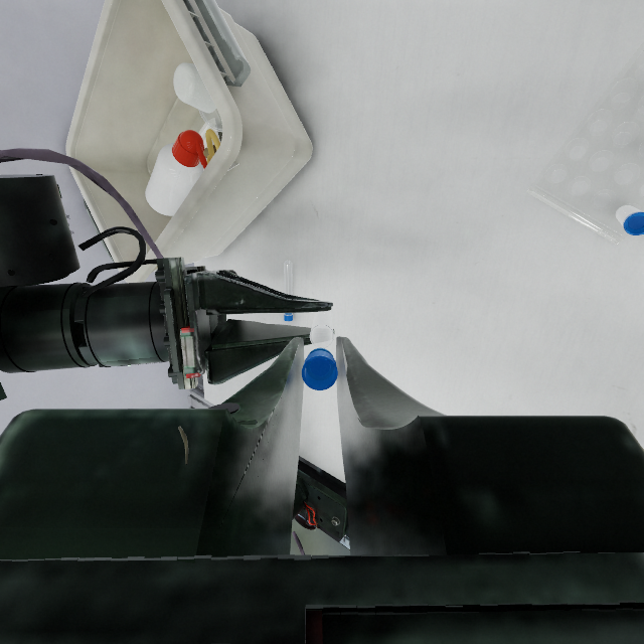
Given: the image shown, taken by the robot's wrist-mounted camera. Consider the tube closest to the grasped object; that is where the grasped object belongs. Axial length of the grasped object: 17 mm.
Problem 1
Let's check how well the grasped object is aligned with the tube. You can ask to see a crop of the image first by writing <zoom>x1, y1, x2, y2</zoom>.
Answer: <zoom>260, 300, 370, 410</zoom>
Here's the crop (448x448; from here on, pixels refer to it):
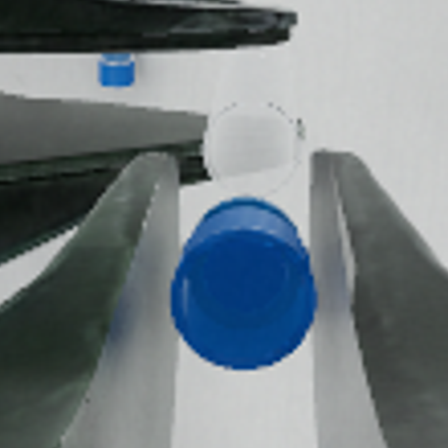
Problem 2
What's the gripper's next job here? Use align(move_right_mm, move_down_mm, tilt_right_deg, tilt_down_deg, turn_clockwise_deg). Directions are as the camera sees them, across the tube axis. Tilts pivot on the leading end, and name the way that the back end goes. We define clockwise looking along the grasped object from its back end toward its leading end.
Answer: align(0.2, -2.4, 0, 0, 0)
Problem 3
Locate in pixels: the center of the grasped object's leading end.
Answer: (246, 246)
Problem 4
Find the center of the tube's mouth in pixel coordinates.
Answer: (252, 150)
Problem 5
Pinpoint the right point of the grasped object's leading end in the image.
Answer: (301, 246)
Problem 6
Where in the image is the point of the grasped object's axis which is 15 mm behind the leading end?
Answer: (243, 294)
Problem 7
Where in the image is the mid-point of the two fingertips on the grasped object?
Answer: (247, 138)
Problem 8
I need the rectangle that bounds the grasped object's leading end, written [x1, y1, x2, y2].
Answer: [191, 192, 301, 300]
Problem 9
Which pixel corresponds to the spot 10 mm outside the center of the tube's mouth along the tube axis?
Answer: (251, 168)
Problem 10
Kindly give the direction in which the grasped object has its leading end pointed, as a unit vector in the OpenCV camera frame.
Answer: [0.01, -0.17, 0.98]
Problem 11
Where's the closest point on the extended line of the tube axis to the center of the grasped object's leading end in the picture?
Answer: (248, 222)
